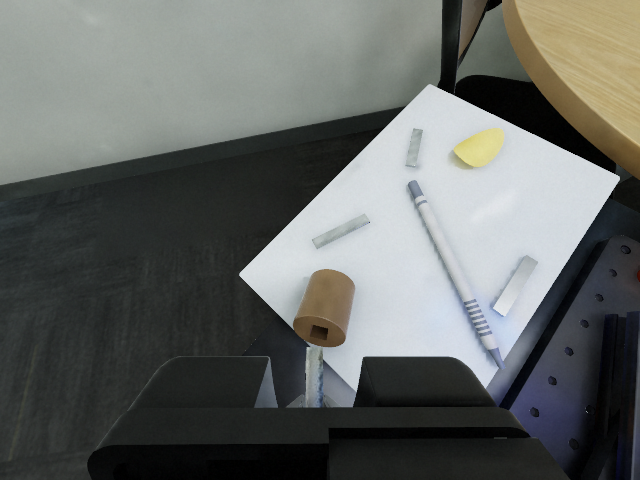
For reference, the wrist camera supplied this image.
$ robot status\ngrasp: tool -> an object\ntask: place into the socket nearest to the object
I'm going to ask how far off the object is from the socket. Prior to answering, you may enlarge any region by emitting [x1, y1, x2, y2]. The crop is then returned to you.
[250, 290, 380, 420]
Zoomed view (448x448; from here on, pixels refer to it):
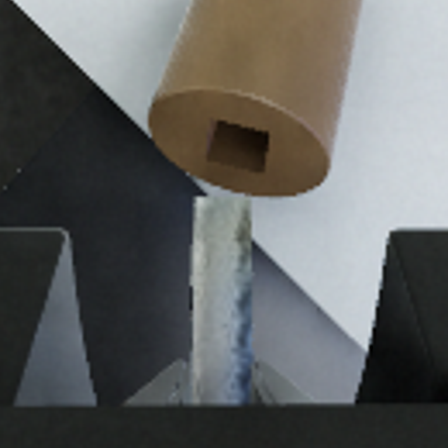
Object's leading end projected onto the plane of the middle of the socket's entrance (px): (241, 141)
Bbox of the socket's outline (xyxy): [205, 116, 270, 175]
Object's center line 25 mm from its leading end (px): (219, 366)
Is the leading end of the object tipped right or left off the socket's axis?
Left
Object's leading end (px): (221, 211)
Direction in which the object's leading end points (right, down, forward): [-0.01, -0.70, 0.71]
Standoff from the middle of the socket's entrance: 15 mm
